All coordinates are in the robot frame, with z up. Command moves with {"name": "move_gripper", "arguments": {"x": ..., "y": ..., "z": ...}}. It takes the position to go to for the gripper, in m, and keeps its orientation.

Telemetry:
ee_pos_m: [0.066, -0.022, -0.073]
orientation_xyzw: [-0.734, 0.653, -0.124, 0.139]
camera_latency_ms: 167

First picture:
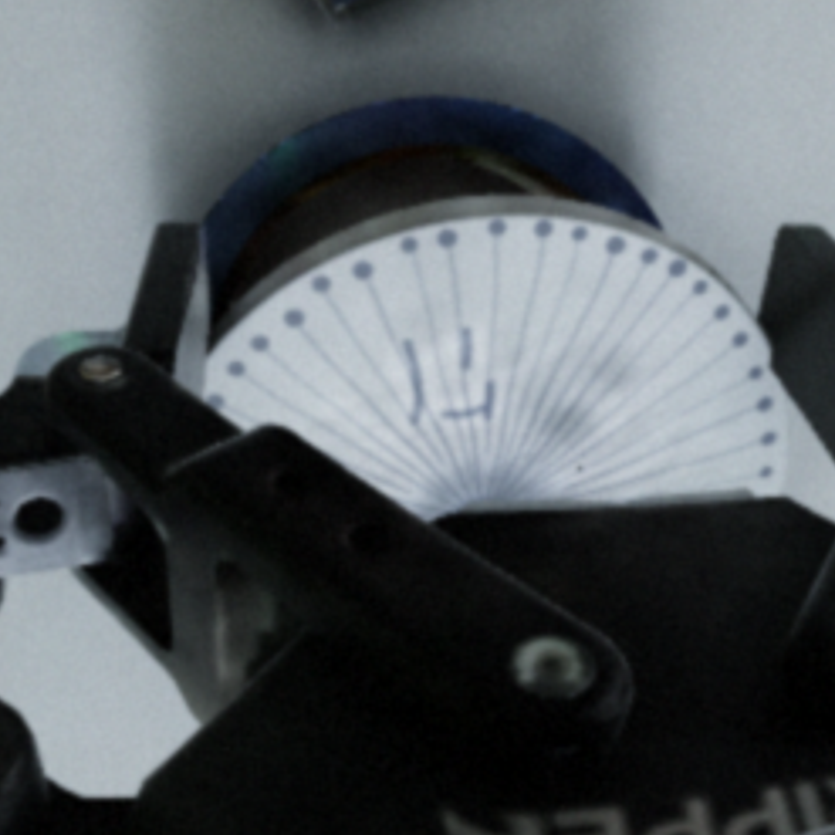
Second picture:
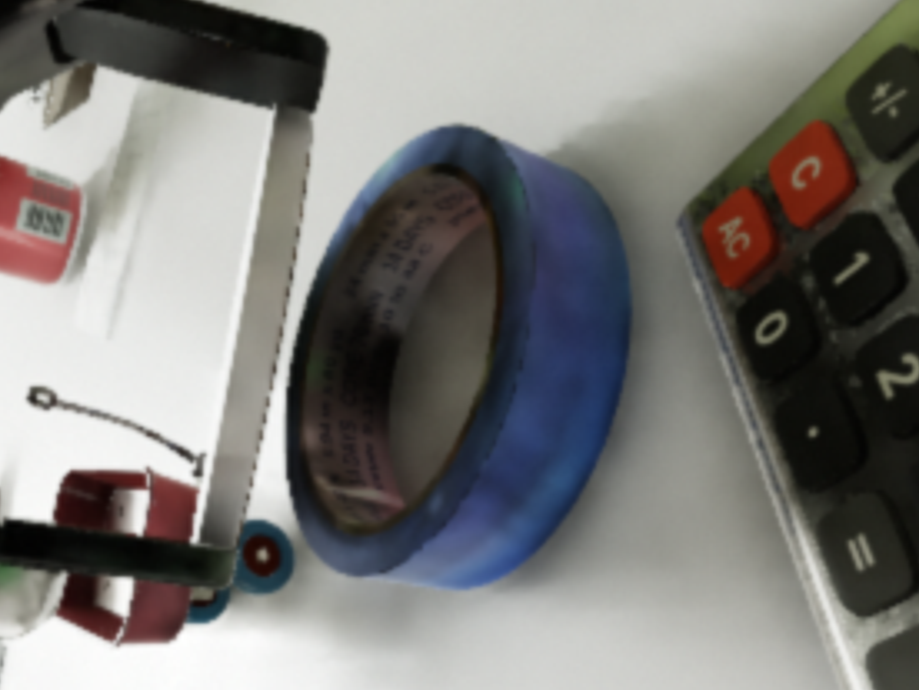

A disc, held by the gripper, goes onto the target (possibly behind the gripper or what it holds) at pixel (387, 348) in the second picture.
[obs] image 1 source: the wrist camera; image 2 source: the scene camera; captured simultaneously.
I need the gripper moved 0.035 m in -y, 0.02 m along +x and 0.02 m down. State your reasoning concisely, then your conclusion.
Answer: Now at [0.066, -0.022, -0.073]
Move by [0.020, -0.035, -0.020]
x: 0.066 + 0.020 = 0.086
y: -0.022 - 0.035 = -0.057
z: -0.073 - 0.020 = -0.093
Final answer: {"name": "move_gripper", "arguments": {"x": 0.086, "y": -0.057, "z": -0.093}}
